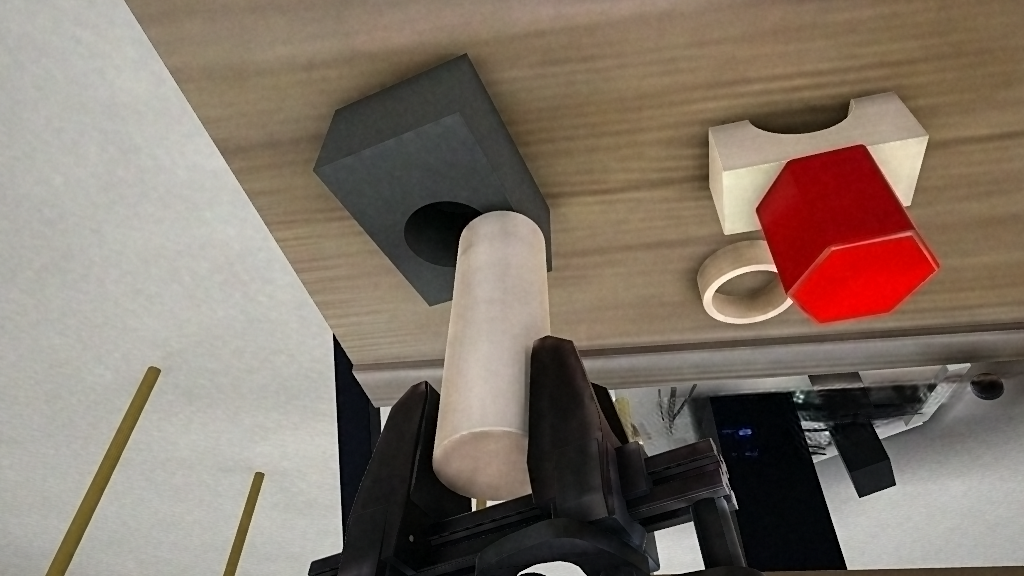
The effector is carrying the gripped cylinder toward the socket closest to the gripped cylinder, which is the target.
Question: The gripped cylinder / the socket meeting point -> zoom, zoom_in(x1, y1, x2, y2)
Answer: zoom_in(320, 50, 810, 540)
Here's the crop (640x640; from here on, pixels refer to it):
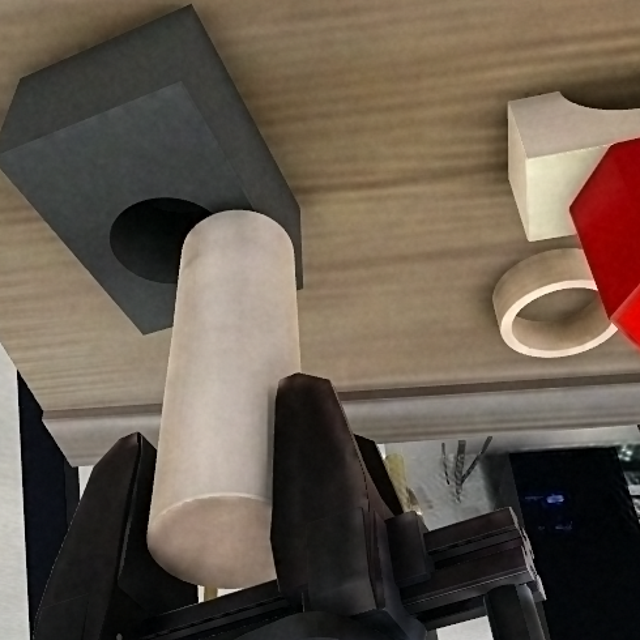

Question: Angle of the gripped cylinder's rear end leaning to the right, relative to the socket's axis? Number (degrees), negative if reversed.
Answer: -1

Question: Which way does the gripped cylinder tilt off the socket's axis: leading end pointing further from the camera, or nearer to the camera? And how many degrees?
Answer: 8° further

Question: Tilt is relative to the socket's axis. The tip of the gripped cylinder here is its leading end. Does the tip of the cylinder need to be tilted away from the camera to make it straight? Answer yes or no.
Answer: no

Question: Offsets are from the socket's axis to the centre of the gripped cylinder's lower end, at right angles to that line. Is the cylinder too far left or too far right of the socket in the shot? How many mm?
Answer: Right, 18 mm

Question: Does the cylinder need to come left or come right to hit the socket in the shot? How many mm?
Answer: Left, 18 mm
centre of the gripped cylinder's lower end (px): (238, 255)
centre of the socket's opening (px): (169, 243)
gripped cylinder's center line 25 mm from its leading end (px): (235, 316)
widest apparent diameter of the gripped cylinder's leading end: 112 px
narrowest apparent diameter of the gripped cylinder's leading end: 89 px
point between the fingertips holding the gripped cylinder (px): (234, 436)
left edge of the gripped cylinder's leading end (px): (181, 250)
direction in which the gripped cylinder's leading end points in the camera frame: [0.02, -0.64, 0.77]
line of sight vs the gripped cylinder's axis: 36°
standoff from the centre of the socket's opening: 3 mm
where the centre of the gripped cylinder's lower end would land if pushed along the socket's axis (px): (238, 246)
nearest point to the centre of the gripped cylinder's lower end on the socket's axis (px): (168, 251)
